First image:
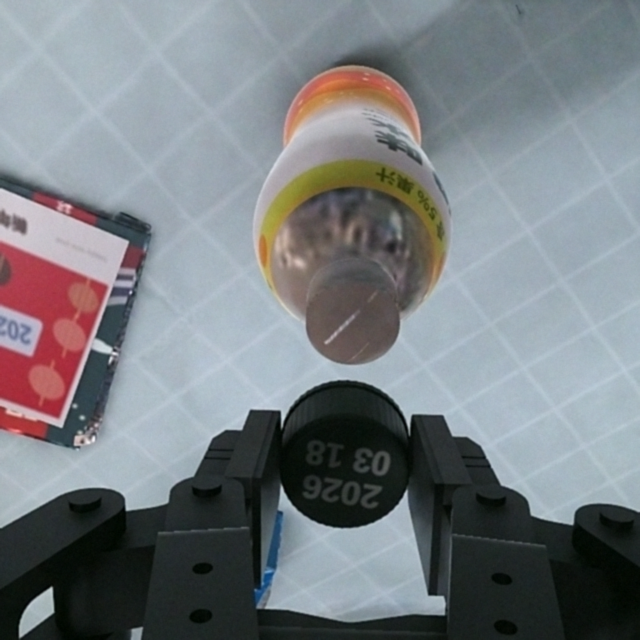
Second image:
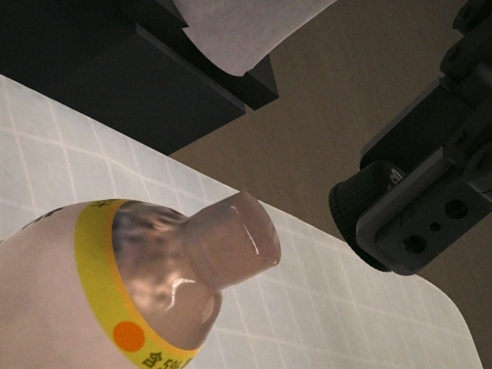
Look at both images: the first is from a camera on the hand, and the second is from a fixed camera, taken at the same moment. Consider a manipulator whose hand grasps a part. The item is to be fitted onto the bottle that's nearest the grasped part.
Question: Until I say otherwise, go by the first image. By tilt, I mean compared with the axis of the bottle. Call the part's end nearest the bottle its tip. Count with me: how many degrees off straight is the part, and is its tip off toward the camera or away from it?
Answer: 11 degrees, away from the camera.

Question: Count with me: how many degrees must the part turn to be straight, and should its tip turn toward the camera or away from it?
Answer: 11 degrees, toward the camera.

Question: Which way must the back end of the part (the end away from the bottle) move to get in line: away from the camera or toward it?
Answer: Away from the camera

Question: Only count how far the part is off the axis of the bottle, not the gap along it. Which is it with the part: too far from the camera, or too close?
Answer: Too far from the camera, 14.9 mm.

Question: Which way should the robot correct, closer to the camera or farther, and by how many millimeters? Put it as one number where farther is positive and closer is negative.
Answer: -14.9 mm

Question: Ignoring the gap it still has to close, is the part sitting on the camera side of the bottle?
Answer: No

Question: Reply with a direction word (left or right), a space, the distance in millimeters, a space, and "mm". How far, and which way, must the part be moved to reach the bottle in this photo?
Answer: right 2.2 mm

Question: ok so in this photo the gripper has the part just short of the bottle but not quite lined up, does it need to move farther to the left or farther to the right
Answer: farther to the right
